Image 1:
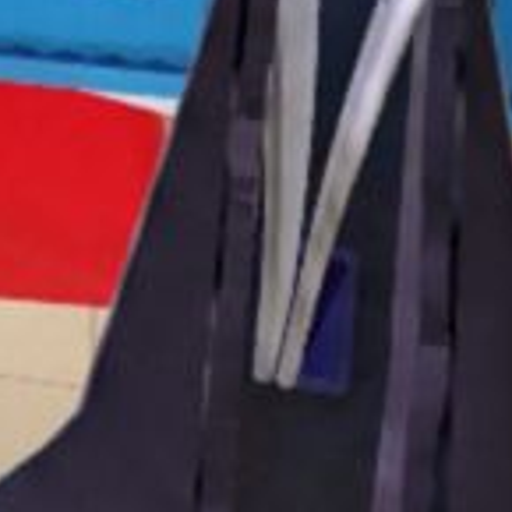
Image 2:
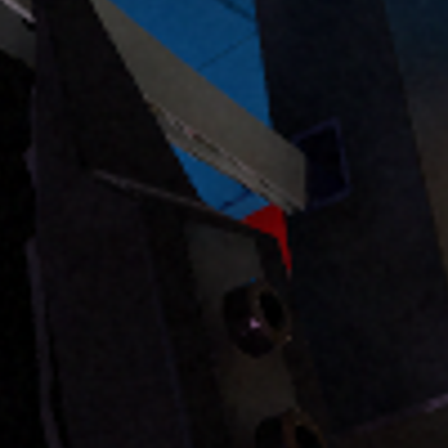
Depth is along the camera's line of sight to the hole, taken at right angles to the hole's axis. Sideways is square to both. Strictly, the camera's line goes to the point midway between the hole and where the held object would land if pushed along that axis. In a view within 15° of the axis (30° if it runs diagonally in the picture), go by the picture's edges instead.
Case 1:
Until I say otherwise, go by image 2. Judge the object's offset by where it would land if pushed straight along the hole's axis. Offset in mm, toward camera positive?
1.9 mm

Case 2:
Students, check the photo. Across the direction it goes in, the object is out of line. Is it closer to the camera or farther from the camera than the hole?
Closer

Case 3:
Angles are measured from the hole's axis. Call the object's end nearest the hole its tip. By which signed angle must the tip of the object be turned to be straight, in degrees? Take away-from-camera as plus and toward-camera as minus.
+4.9°

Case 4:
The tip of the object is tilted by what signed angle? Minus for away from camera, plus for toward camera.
+4.9°

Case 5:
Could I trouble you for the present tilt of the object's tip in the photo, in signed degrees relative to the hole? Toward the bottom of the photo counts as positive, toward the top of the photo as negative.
-4.2°

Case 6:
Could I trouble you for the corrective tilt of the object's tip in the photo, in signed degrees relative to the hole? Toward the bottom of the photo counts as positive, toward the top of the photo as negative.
+4.2°

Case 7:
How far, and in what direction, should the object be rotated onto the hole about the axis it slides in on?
6.7 degrees counterclockwise

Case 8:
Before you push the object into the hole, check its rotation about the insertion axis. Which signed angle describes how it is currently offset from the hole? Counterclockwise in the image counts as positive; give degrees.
-6.7°

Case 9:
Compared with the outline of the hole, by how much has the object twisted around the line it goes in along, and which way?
Clockwise, 6.7°.

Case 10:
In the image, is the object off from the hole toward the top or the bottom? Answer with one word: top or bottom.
bottom

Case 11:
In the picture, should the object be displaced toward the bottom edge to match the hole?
No
